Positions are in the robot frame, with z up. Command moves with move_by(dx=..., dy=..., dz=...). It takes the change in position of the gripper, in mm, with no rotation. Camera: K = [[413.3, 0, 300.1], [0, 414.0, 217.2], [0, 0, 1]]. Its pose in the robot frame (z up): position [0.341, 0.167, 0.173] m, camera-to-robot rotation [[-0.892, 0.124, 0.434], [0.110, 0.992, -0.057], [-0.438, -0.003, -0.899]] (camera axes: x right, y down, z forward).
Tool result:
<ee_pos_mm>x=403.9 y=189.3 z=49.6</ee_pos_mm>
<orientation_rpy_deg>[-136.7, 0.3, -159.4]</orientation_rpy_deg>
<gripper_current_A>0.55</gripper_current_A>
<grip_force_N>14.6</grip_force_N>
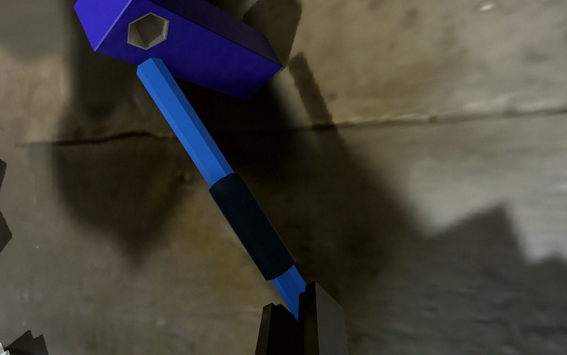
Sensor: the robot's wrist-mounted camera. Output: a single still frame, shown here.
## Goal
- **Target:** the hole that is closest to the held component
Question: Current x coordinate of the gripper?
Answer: 403.9
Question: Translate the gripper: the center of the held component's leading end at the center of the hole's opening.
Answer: move_by(dx=2.6, dy=-14.1, dz=-4.0)
